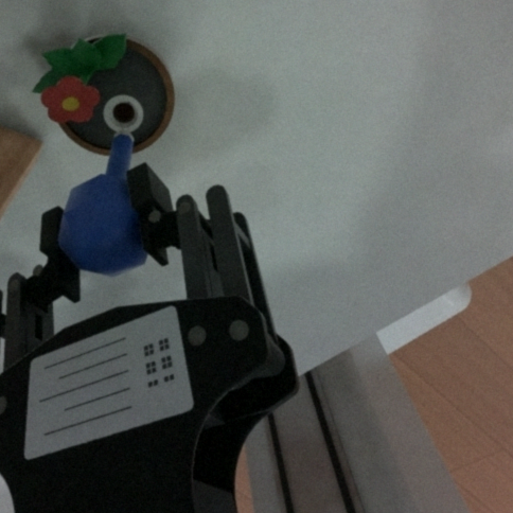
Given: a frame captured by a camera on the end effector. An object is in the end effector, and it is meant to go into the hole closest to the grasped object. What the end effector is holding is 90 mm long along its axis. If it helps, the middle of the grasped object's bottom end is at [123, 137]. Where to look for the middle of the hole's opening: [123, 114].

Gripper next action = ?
Tilt the object's back end 2 degrees closer to the camera, pivoting on its leading end. Move the object 3 mm left and 4 mm closer to the camera. Then guide it straight in.
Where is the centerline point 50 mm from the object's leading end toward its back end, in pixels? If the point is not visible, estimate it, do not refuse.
[114, 190]
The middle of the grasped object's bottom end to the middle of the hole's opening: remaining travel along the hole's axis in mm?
22 mm
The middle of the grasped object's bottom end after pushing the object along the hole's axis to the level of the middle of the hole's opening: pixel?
[127, 121]
